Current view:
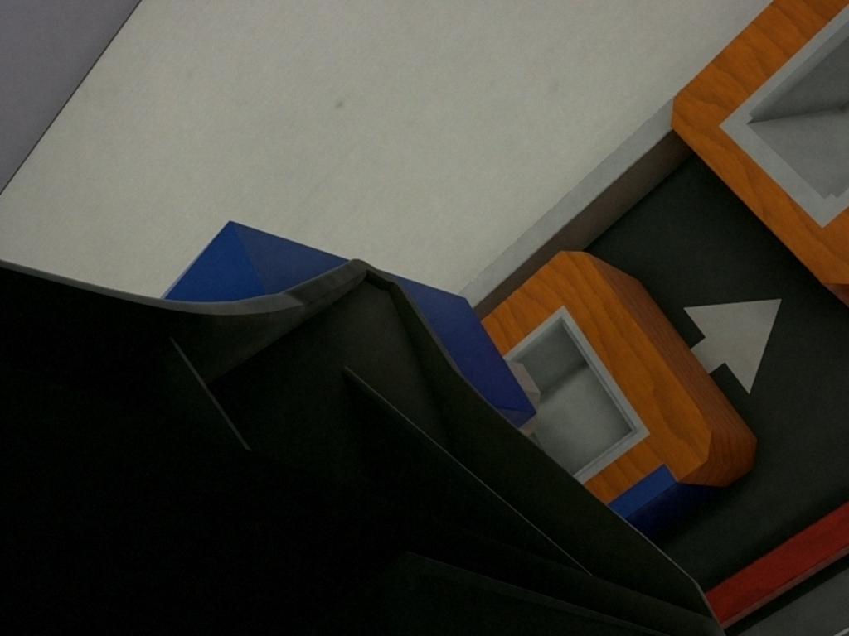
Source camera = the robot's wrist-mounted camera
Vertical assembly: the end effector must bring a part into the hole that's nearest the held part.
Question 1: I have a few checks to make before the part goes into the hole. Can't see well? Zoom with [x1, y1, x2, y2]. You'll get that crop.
[410, 266, 780, 636]
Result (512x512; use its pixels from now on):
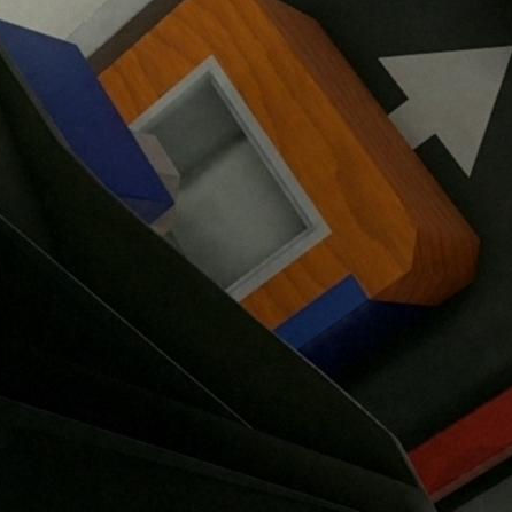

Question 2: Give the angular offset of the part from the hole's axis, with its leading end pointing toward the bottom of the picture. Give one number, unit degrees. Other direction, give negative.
-1

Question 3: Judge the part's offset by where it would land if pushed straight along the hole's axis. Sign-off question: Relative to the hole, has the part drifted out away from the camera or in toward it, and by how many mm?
Out away from the camera, 2 mm

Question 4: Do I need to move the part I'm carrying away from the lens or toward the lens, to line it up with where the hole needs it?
I need to move it toward the lens.
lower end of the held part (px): [124, 192]
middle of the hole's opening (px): [185, 205]
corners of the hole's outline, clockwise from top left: [75, 186], [208, 73], [312, 228], [162, 341]
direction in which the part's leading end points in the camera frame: [0.58, 0.16, 0.80]
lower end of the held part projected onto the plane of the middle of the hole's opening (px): [173, 202]
